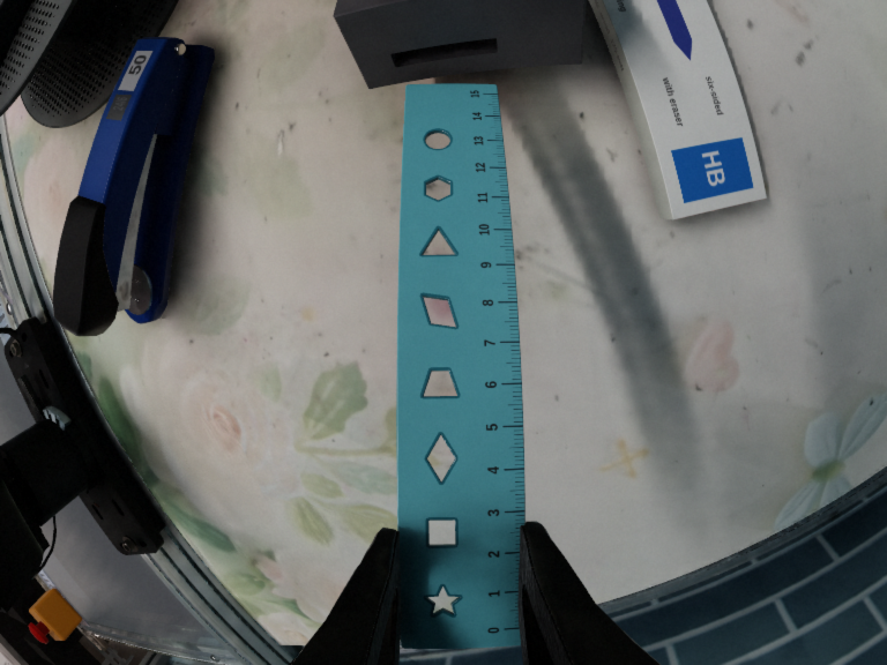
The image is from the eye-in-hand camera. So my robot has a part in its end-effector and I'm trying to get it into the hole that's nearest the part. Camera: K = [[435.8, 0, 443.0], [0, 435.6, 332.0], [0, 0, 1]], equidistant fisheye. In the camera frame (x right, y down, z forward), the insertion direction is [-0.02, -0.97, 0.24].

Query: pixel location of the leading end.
[451, 84]

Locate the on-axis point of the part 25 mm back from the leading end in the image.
[453, 142]

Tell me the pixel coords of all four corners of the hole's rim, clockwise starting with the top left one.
[390, 54], [496, 38], [498, 52], [395, 67]

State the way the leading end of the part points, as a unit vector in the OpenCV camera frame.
[-0.01, -0.97, 0.25]

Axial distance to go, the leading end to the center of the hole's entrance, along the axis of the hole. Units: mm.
8 mm

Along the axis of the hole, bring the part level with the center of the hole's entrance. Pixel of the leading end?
[450, 69]

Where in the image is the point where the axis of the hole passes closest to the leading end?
[445, 67]

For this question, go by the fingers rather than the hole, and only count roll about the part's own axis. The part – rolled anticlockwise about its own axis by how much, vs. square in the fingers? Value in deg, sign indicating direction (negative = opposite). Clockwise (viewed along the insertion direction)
-1

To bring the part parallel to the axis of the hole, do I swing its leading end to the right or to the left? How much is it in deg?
1° left

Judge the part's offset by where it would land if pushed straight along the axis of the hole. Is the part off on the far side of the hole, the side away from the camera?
Yes

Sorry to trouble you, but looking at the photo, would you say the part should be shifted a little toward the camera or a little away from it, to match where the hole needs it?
toward

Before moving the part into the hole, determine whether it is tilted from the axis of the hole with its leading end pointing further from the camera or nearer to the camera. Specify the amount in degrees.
0°

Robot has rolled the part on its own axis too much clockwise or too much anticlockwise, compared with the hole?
clockwise

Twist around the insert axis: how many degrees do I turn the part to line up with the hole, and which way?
11°, counterclockwise
